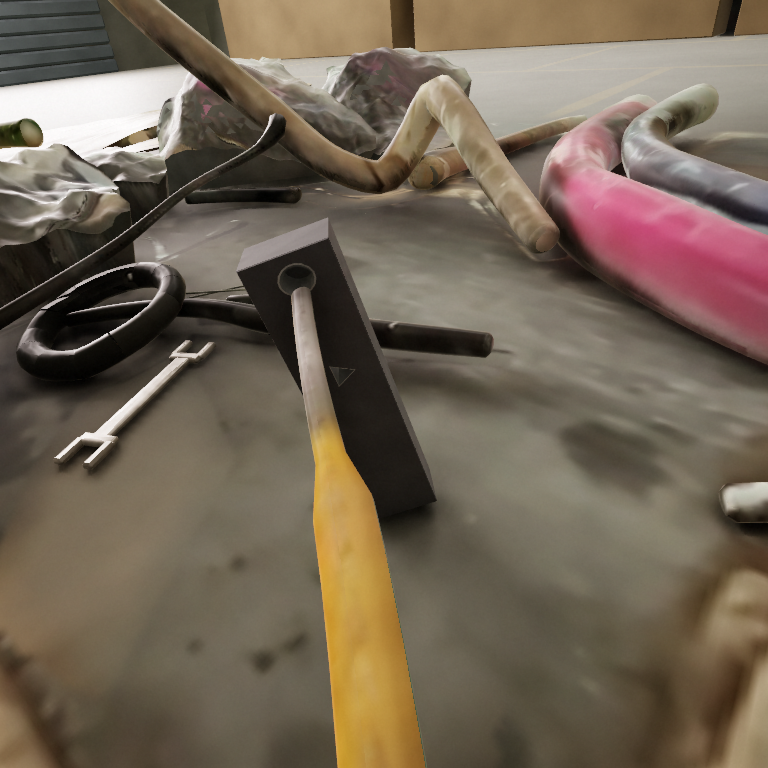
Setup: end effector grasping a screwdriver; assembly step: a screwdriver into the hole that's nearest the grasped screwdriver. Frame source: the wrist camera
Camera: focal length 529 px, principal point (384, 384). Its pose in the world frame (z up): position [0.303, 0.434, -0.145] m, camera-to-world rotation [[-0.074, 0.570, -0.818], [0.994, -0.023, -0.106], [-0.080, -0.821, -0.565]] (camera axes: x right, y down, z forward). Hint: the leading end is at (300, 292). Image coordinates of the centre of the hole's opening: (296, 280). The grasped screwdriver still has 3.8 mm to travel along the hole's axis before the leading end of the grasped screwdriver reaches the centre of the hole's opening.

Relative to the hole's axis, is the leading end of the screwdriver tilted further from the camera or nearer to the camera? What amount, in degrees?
7.5 degrees nearer

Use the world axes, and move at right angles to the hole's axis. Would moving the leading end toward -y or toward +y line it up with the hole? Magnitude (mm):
1 mm -y

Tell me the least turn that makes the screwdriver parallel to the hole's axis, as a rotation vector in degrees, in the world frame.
[2, -9, -6]

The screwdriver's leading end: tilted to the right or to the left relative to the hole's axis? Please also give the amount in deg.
7.8 degrees left

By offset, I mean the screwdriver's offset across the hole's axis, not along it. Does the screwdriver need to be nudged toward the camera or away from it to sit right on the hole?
Toward it

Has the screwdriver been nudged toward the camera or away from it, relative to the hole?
Away from it

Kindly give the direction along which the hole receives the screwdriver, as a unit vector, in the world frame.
[-0.99, -0.16, 0.00]

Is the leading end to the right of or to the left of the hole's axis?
Right

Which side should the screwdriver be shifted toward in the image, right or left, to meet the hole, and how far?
Left, 1 mm

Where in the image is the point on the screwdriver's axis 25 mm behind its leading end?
(310, 357)

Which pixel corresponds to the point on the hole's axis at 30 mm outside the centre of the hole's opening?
(290, 338)

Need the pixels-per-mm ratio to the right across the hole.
4.1

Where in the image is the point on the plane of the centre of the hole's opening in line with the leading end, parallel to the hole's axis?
(301, 286)

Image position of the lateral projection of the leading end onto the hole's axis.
(296, 286)

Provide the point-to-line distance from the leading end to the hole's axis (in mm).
2
